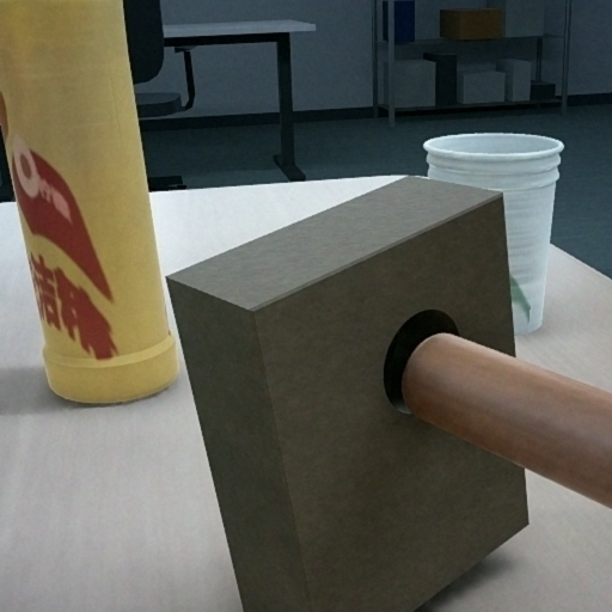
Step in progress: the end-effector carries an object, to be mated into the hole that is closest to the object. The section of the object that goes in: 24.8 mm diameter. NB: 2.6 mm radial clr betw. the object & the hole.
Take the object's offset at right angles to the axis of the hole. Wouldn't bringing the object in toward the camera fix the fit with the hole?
Yes
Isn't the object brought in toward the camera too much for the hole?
No
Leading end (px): (430, 374)
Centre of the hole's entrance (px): (423, 362)
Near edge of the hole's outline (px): (388, 348)
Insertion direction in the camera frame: [-0.62, -0.23, 0.75]
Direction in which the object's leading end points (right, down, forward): [-0.61, -0.24, 0.75]
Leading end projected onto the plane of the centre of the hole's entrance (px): (426, 372)
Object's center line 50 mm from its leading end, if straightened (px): (580, 432)
